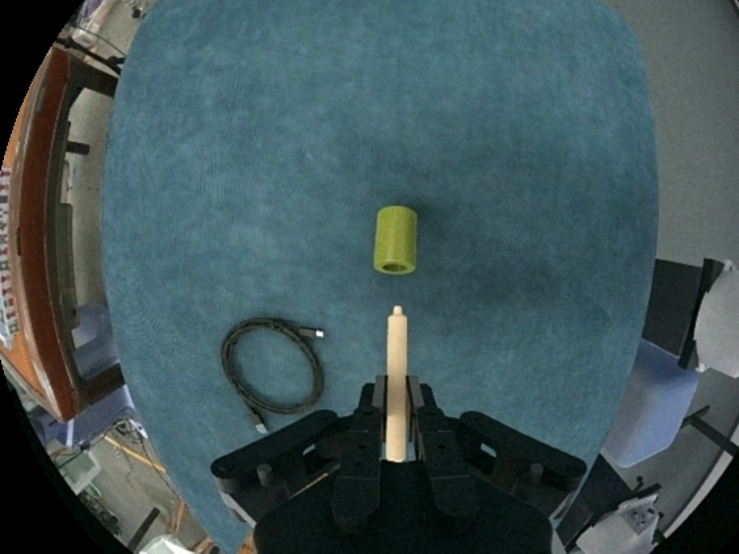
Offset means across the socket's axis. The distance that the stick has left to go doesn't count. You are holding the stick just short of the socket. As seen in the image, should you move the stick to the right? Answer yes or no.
No
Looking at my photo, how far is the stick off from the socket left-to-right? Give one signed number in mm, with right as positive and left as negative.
+3.0 mm
